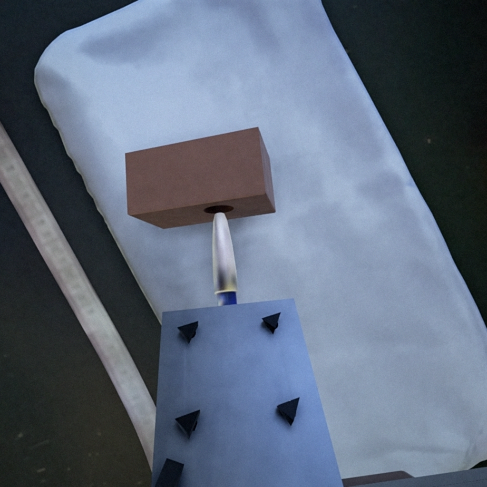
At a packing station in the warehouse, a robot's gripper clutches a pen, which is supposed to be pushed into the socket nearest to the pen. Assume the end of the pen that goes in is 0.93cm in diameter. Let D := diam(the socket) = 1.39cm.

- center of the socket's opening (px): (218, 209)
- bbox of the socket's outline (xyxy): [203, 205, 233, 213]
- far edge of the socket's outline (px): (219, 213)
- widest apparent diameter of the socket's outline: 31 px
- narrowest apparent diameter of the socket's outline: 8 px
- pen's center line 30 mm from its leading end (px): (225, 278)
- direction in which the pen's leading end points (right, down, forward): [-0.10, -0.95, 0.29]
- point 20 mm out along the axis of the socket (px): (222, 252)
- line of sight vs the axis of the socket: 74.7°
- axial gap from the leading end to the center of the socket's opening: 2.3 mm
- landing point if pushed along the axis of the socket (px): (219, 208)
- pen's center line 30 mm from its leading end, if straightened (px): (225, 280)
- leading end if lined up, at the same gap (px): (219, 214)

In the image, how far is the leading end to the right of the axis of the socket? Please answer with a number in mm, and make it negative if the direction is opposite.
0.2
